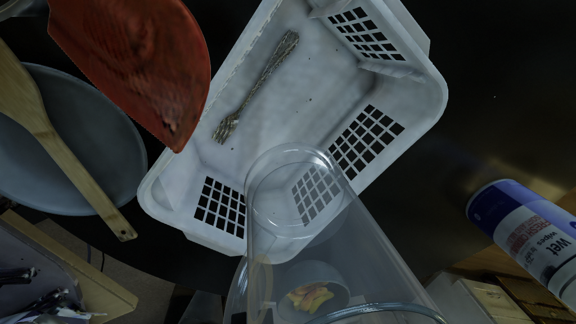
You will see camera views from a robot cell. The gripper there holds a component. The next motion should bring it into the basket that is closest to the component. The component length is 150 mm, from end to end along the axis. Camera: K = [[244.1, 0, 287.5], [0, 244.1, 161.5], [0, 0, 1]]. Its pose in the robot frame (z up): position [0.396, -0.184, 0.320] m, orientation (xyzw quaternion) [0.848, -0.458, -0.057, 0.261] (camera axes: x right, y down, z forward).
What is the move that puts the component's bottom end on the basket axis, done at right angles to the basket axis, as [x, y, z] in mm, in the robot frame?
[21.3, 13.3, 0.0]
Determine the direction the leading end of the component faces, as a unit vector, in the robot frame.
[-0.07, -0.04, -1.00]
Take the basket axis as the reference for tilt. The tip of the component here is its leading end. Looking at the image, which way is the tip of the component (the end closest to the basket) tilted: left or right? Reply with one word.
left
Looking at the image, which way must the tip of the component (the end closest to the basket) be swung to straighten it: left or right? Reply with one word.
right
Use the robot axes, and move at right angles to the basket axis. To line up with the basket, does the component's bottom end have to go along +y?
yes
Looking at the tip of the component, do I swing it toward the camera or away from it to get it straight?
Toward
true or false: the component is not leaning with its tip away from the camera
false
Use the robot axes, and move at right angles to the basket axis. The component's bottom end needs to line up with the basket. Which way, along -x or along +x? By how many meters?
+x, 0.0213 m
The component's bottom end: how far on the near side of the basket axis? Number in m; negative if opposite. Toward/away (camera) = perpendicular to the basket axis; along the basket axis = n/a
-0.0238
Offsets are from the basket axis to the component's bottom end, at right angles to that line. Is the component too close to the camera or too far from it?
Too far
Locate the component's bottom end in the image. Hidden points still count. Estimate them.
[293, 186]
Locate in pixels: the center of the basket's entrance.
[292, 154]
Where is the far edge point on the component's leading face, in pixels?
[304, 222]
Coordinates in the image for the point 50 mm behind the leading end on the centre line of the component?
[304, 220]
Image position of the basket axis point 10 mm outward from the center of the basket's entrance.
[293, 159]
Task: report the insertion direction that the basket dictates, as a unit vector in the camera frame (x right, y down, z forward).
[-0.14, -0.49, 0.86]
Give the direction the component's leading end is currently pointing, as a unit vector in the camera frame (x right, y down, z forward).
[-0.15, -0.43, 0.89]
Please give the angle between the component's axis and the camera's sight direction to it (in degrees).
33°
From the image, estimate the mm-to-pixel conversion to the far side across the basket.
0.9
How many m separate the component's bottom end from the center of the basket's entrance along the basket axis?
0.0184 m
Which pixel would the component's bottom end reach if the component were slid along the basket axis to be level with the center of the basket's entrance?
[290, 176]
